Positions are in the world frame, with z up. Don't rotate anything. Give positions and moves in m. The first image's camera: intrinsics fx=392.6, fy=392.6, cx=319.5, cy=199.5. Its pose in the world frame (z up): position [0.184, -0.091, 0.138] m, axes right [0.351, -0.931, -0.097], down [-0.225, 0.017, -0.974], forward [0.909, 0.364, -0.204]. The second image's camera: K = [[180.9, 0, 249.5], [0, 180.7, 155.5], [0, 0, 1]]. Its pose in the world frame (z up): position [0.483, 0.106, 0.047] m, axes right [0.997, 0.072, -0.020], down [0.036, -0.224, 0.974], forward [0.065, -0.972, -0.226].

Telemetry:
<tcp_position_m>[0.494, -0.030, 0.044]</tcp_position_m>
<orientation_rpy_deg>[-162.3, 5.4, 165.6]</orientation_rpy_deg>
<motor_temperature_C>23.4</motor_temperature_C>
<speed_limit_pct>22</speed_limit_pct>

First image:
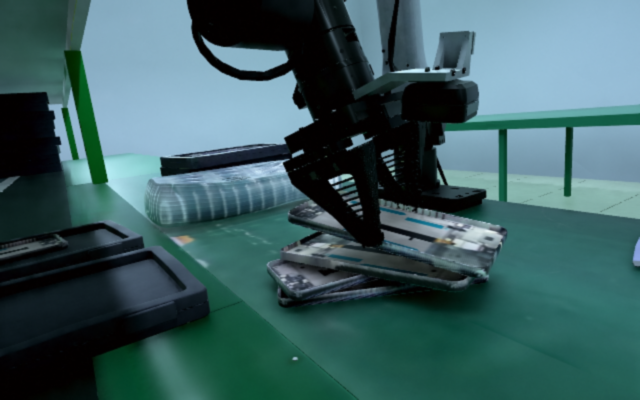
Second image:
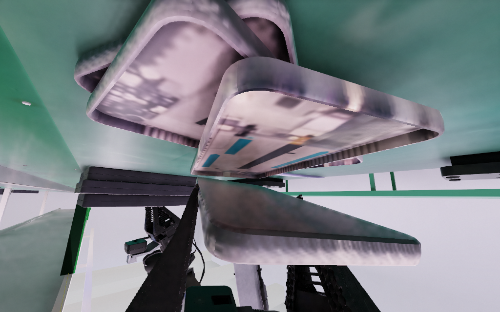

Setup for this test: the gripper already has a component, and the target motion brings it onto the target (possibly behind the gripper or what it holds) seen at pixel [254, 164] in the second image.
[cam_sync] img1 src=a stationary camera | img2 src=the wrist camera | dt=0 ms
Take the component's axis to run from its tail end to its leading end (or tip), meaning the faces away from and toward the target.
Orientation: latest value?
[-162.3, 5.4, 165.6]

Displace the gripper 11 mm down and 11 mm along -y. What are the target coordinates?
[0.494, -0.041, 0.033]
